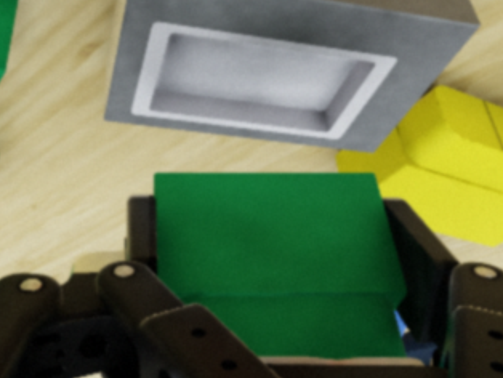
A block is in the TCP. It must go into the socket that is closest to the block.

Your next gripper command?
Tilt the block's tail end 4° away from the camera, pivoting on its leading end. Turn it 10° clockwise, as seen from its tail end. Shift the block 4.7 mm right and 3.1 mm towards the camera. Then guide it straight in.

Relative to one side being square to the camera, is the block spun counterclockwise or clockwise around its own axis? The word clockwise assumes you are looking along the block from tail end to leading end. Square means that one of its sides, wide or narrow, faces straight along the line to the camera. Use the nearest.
Clockwise
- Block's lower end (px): [257, 204]
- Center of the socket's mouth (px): [257, 87]
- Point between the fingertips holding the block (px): [262, 223]
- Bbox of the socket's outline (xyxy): [148, 32, 377, 132]
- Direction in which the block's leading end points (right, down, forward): [-0.01, -0.80, 0.60]
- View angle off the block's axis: 55°
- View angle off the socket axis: 48°

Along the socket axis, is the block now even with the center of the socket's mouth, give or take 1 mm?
No
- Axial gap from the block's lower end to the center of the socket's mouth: 43.7 mm
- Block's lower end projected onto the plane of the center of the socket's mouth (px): [244, 95]
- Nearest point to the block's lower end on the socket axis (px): [272, 197]
